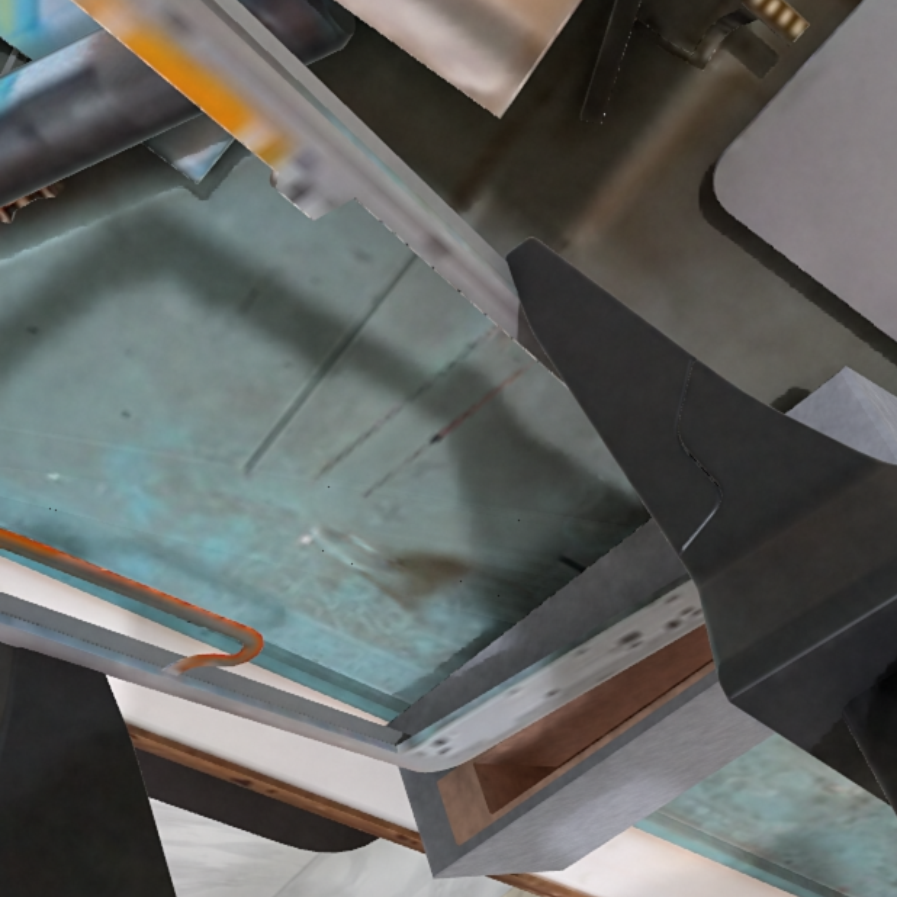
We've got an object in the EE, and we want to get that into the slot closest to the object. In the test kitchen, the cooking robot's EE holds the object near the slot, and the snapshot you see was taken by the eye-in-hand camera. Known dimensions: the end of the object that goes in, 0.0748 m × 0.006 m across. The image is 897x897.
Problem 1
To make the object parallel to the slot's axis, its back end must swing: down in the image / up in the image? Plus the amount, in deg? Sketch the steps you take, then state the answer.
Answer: Leading end at (607, 662)
50 mm back along its center line: (438, 570)
If it were straight, that would be at (393, 630)
The difference has a component of 65.1 px up in the image
At about 7.33 px/mm, that's 65.1 / 7.33 = 8.9 mm
Its back end leans asin(8.9 / 50) = 10° that way, so its leading end points down in the image
Answer: 10° down
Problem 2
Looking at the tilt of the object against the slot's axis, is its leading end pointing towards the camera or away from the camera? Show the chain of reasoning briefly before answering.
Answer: Leading end at (607, 662)
50 mm back along its center line: (438, 570)
If it were straight, that would be at (393, 630)
The difference has a component of 28.8 px towards the camera
At about 5.1 px/mm, that's 28.8 / 5.1 = 5.6 mm
Its back end leans asin(5.6 / 50) = 6° that way, so its leading end points away from the camera
Answer: away
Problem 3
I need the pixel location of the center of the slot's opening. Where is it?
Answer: (634, 680)
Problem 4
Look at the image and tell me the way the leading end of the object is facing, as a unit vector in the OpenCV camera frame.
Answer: [0.50, 0.39, 0.78]
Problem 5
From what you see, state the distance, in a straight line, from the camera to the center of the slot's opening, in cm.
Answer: 21.6 cm
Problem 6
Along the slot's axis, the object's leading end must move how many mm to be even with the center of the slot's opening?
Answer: 9.5 mm
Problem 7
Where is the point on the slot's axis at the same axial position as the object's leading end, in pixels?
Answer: (601, 676)
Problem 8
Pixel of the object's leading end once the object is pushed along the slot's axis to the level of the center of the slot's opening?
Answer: (639, 667)
